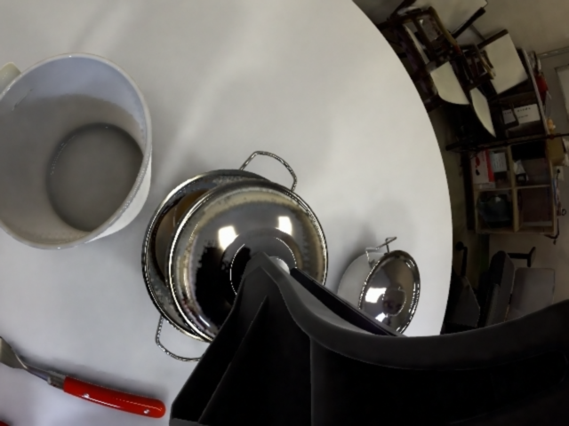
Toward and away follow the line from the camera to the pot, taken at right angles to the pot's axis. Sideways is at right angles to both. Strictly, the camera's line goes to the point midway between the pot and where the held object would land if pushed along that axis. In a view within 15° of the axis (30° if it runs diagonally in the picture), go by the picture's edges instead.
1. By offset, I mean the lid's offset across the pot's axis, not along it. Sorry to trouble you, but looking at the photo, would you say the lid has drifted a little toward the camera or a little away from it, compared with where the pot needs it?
away
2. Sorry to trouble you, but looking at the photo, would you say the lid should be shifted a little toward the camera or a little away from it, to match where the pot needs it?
toward
